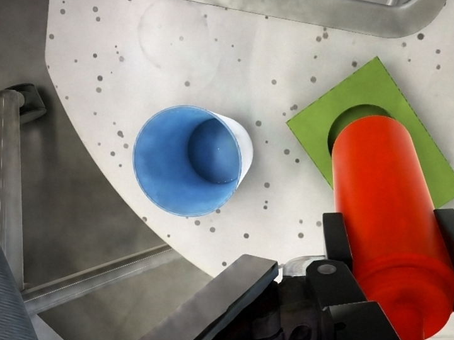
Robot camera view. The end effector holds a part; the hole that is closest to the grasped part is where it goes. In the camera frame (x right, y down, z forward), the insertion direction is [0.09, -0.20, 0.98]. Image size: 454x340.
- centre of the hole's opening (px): [364, 141]
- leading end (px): [371, 151]
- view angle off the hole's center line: 4°
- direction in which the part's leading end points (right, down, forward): [-0.02, -0.57, 0.82]
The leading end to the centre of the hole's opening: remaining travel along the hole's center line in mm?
Hard to tell from nearly end-on: roughly 18 to 44 mm. A look from the side would settle it.
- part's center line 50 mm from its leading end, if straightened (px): [381, 162]
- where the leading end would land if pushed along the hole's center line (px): [367, 146]
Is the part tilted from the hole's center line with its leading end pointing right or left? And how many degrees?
left, 6°
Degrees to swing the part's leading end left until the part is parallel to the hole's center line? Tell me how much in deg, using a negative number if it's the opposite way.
-6
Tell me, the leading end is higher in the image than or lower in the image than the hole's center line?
lower
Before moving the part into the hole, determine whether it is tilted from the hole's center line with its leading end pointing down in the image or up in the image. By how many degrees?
up, 23°
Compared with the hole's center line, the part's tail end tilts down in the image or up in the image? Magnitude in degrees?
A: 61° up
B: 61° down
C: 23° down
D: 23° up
C
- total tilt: 24°
